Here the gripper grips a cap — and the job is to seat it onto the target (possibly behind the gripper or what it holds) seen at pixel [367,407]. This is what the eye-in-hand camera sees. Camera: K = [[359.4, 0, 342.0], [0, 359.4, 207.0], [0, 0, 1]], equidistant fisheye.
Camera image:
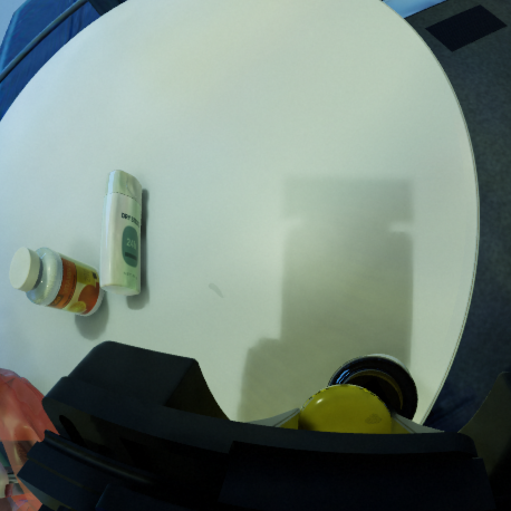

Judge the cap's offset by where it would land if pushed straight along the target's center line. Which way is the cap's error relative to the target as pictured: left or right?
Left

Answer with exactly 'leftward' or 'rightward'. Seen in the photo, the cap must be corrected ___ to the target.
rightward

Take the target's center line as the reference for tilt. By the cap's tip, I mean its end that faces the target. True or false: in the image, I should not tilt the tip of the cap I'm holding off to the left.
True

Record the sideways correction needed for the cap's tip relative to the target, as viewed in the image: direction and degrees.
Right, 8°

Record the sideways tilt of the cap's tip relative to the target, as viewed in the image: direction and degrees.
Left, 8°

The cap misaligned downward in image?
Yes

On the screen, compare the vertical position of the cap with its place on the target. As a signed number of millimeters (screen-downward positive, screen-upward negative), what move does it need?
-7.6 mm

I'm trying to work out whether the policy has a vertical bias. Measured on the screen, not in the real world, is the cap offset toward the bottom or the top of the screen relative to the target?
Bottom
